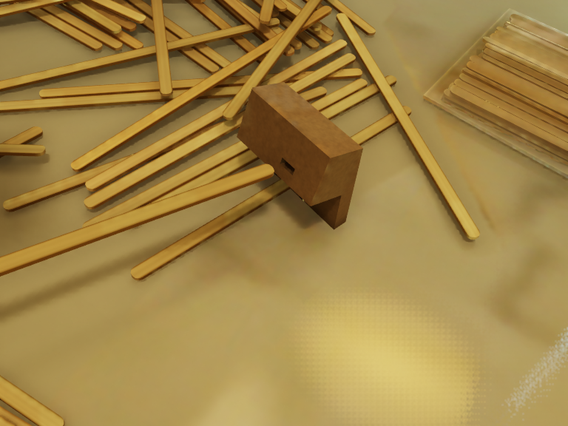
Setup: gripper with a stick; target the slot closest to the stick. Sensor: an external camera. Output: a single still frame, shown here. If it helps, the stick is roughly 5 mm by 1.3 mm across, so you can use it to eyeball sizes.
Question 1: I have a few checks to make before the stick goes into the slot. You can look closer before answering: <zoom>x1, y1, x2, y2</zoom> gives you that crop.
<zoom>180, 130, 320, 270</zoom>
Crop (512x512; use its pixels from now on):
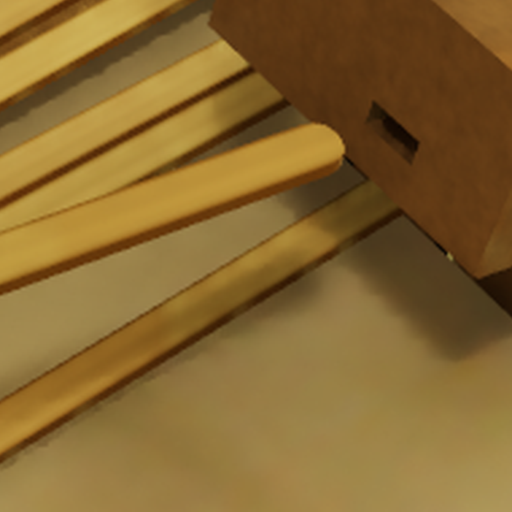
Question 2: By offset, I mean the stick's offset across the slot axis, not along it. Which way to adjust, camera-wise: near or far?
Far.
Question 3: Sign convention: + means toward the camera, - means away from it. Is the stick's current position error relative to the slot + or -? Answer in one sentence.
The error is +.
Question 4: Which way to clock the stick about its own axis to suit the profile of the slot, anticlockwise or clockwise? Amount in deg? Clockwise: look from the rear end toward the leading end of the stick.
2 deg anticlockwise
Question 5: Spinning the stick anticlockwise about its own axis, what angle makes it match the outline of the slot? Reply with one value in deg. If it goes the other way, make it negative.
2
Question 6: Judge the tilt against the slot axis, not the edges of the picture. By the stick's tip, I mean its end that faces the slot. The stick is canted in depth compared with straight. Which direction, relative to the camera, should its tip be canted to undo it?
Away from the camera
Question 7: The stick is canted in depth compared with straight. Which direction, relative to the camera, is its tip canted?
Toward the camera
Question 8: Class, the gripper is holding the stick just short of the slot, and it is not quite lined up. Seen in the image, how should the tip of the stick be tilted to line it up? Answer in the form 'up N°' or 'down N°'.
down 3°
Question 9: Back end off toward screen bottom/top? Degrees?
Toward screen bottom, 3°
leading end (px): [338, 141]
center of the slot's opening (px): [392, 132]
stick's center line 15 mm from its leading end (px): [182, 197]
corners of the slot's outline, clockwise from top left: [373, 100], [419, 142], [410, 165], [365, 122]
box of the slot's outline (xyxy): [365, 100, 419, 165]
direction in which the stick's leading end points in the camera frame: [0.84, -0.33, 0.42]
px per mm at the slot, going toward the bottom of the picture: 11.6
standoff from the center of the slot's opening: 7.1 mm
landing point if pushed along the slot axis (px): [397, 124]
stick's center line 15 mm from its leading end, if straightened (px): [203, 180]
